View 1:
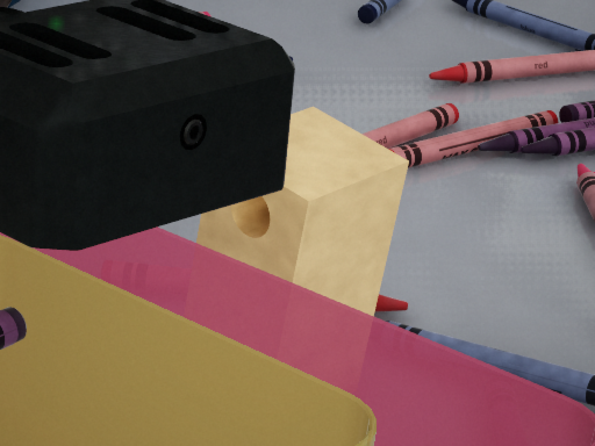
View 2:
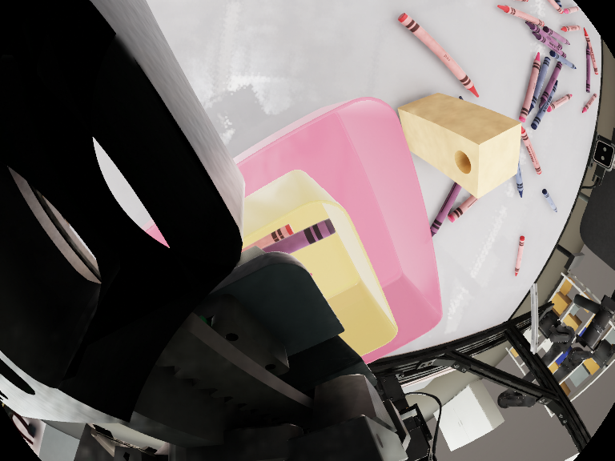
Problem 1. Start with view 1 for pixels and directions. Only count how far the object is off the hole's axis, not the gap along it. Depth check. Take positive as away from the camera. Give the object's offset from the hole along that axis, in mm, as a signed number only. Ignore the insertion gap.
+2.1

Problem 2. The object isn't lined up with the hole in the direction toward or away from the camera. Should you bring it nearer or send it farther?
Nearer

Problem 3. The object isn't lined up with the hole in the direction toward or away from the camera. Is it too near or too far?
Too far

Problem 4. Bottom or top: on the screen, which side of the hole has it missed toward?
bottom
